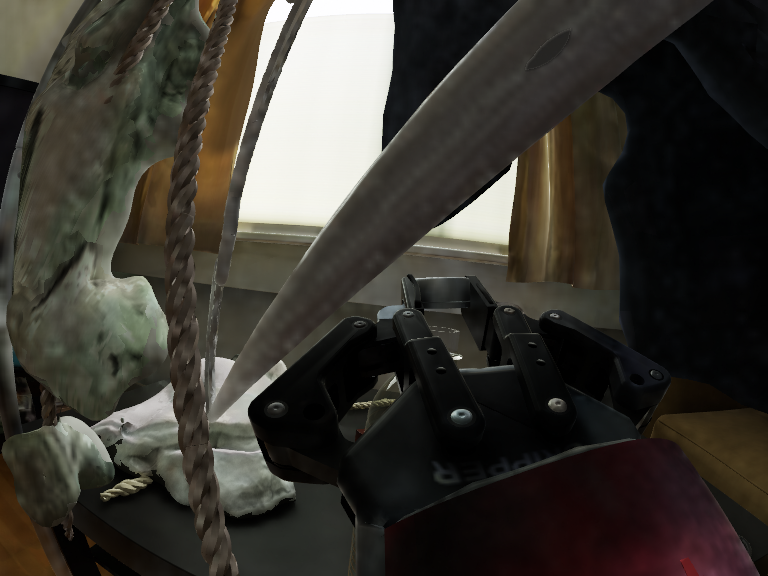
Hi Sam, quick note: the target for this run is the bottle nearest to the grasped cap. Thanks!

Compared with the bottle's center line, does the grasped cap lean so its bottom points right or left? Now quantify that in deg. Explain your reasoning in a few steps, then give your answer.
Bottom at (441, 306)
10 mm back along its center line: (441, 286)
If it were straight, that would be at (444, 286)
The difference has a component of 2.7 px left
At about 2.03 px/mm, that's 2.7 / 2.03 = 1.3 mm
Its tail end leans asin(1.3 / 10) = 7° that way, so its bottom points right
Final answer: 7° right
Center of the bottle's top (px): (438, 328)
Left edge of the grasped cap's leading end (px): (412, 307)
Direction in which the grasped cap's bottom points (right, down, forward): [0.02, 1.00, 0.00]
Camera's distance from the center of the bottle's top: 18.1 cm
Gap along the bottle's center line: 12.3 mm
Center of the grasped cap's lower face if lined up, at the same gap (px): (441, 305)
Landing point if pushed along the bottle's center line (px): (438, 331)
